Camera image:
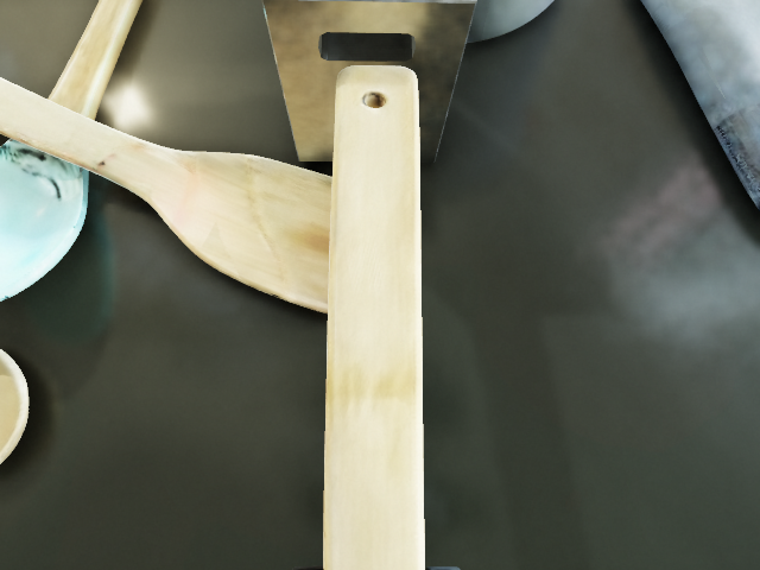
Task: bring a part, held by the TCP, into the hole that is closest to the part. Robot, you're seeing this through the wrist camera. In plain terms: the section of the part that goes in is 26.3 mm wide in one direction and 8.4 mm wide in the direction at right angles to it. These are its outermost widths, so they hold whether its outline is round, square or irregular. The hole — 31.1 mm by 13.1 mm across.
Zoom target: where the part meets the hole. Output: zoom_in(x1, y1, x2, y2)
zoom_in(140, 0, 570, 430)
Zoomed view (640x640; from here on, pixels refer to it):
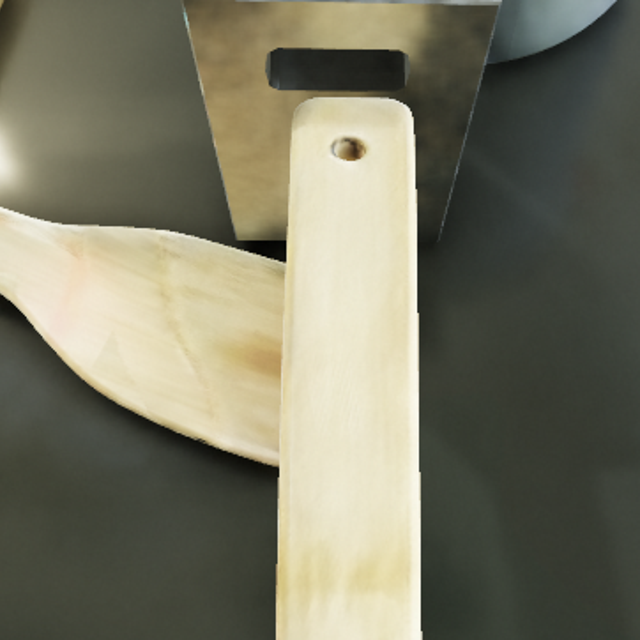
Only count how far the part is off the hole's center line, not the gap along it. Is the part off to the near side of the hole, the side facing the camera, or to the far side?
far
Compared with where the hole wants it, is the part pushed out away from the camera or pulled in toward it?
Pushed out
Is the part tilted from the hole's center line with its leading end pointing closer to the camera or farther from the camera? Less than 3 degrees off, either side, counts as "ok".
farther
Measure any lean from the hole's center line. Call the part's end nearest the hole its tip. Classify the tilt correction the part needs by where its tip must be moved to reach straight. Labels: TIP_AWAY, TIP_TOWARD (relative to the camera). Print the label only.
TIP_TOWARD
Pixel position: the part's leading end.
(352, 107)
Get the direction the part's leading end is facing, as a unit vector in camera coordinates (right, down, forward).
[0.00, -0.89, 0.45]
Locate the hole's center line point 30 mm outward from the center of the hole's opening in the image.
(338, 194)
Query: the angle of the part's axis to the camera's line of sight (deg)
41
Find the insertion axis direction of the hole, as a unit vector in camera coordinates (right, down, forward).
[-0.01, -0.96, 0.27]
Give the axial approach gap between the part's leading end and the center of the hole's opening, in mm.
5
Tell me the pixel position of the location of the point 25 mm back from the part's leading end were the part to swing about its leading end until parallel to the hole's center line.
(353, 208)
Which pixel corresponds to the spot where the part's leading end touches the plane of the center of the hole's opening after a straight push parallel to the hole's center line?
(352, 86)
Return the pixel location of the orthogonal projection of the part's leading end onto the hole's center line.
(337, 91)
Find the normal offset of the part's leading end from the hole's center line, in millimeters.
6
